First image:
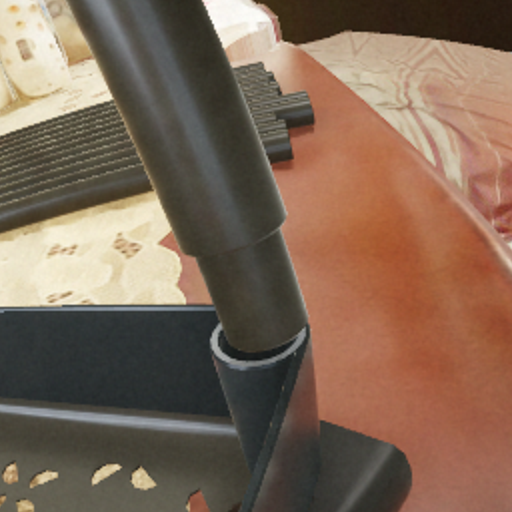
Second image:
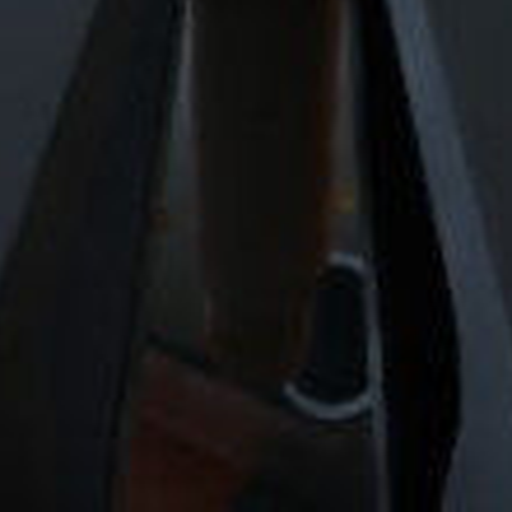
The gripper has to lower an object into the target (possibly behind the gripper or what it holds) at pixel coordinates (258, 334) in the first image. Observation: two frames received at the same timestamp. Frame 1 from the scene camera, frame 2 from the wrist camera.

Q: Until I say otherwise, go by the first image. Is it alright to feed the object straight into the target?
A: Not yet. Swing the object's top 6° right and 10° toward the camera, pivoting on its leading end. Shift the object 2 mm left and 9 mm away from the camera. Then push it straight in.
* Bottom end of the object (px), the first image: [268, 329]
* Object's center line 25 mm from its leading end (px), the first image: [214, 183]
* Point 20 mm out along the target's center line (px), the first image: [234, 236]
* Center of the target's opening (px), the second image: [332, 331]
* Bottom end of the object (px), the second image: [258, 328]
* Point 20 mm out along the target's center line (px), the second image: [313, 253]
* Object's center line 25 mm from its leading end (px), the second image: [262, 199]
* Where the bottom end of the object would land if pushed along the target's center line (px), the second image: [267, 354]
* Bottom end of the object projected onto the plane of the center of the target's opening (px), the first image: [275, 363]
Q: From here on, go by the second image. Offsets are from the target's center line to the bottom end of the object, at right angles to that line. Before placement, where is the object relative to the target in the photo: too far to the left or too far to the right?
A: It's too far to the left.
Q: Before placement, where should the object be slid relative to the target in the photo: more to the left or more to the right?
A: It should be slid more to the right.
